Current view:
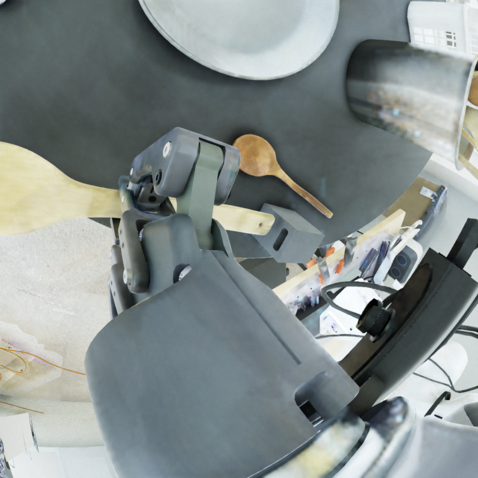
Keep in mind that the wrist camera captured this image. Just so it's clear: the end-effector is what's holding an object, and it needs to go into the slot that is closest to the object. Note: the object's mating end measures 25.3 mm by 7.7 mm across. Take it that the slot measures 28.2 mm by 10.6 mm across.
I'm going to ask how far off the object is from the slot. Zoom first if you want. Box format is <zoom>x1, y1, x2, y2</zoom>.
<zoom>180, 150, 320, 290</zoom>
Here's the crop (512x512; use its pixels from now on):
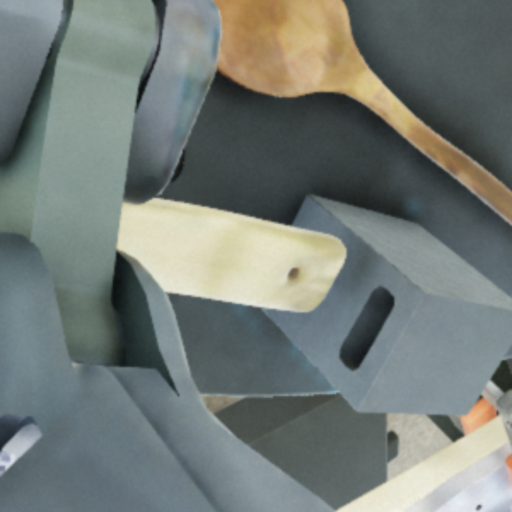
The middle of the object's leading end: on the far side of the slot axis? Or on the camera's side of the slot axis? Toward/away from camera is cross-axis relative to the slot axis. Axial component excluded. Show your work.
Leading end at (329, 276), slot at (366, 328)
Gap along the axis ≈ 15.1 mm
Pushed straight in, it lands at (363, 282)
Its miss has a component of 9.6 px away from the camera
Scale that way ≈ 2.38 px/mm
Offset = 9.6 / 2.38 = 4.0 mm
So: far side
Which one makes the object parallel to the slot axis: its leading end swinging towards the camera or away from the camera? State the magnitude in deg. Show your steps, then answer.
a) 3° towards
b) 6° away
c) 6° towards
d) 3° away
Leading end at (329, 276)
50 mm back along its center line: (204, 257)
If it were straight, that would be at (194, 251)
The difference has a component of 10.8 px towards the camera
At about 2.27 px/mm, that's 10.8 / 2.27 = 4.8 mm
Its back end leans asin(4.8 / 50) = 6° that way, so its leading end points away from the camera
So: c
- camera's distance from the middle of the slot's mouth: 27.0 cm
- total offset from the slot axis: 14.4 mm
